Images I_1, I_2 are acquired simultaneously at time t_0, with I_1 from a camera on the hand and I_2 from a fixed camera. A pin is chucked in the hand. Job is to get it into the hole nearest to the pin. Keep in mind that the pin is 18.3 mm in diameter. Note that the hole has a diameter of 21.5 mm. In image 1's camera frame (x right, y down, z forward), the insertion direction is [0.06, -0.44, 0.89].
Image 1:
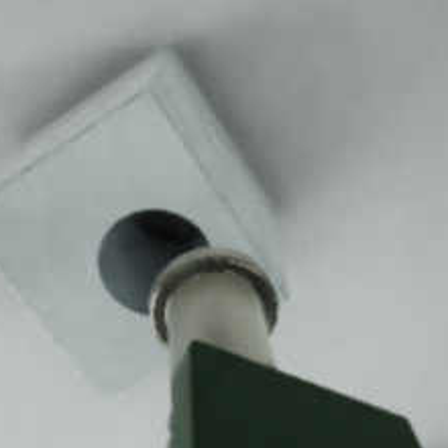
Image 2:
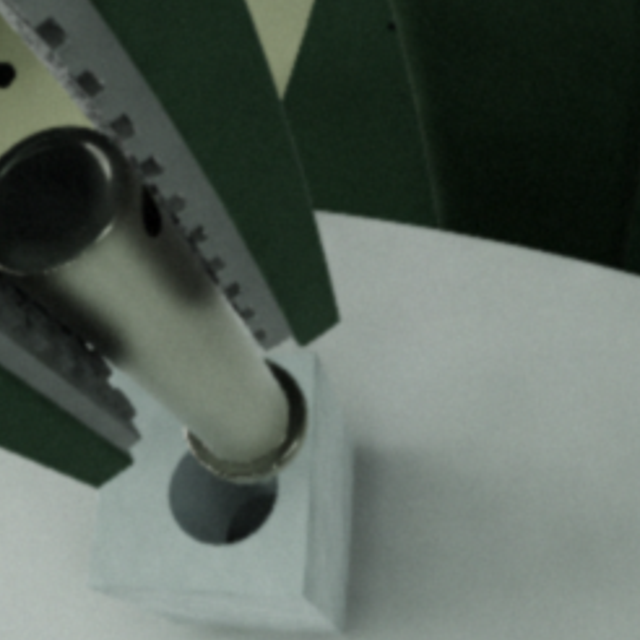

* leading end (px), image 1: (212, 302)
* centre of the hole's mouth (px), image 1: (155, 264)
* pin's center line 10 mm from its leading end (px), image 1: (218, 338)
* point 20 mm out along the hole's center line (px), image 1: (144, 313)
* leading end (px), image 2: (248, 422)
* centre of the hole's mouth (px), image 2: (222, 488)
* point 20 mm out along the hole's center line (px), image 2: (186, 452)
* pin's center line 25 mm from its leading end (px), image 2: (199, 364)
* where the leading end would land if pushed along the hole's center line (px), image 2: (293, 486)
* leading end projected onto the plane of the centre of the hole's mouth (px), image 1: (217, 225)

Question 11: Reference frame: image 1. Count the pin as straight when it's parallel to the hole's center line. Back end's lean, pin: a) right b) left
a

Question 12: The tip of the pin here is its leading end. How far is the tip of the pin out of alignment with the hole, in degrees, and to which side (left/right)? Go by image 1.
6 degrees, left

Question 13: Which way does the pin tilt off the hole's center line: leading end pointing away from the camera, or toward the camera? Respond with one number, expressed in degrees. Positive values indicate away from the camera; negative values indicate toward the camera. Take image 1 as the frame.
-3

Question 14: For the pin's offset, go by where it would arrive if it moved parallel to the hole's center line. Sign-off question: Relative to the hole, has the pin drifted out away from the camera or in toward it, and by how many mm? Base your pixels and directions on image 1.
In toward the camera, 9.3 mm

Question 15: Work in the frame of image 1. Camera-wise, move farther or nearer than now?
Farther

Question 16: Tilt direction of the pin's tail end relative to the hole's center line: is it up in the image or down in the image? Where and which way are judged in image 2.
down
